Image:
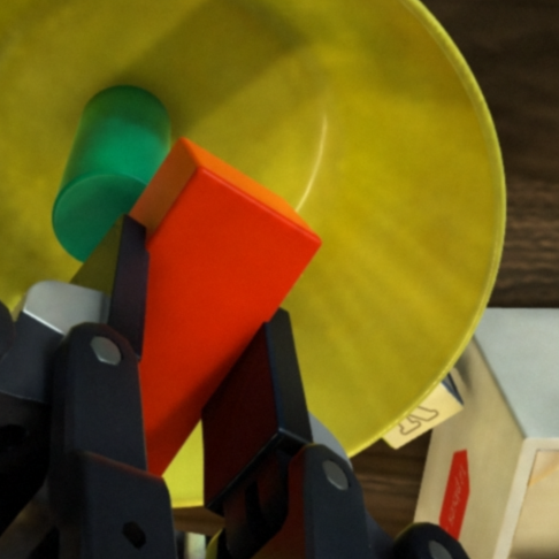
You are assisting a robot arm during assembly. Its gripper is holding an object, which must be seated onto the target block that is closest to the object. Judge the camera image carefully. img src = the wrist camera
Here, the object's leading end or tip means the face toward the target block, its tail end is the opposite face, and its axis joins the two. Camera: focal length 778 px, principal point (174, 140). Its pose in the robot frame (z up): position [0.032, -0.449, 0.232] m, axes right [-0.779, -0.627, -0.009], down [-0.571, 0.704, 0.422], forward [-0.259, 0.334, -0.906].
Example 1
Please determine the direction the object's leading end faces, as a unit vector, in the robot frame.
[-0.03, 0.25, -0.97]
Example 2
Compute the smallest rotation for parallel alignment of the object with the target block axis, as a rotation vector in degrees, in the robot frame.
[-15, -2, 0]
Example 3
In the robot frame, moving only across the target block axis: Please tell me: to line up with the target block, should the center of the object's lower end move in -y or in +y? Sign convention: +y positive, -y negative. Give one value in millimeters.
5.5
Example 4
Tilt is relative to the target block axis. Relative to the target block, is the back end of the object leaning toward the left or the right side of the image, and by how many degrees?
Toward the right side, 6 degrees
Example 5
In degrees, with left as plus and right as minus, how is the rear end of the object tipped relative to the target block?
-6°
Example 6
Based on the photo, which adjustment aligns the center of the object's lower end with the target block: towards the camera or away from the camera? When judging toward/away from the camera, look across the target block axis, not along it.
towards
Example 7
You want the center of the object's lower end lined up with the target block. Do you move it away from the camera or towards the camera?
towards
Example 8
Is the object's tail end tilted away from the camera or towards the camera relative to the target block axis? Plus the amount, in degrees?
13 degrees towards
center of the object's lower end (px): (160, 276)
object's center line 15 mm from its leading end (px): (168, 304)
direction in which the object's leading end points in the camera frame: [-0.12, -0.21, 0.97]
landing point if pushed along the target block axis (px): (162, 234)
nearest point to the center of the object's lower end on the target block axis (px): (102, 264)
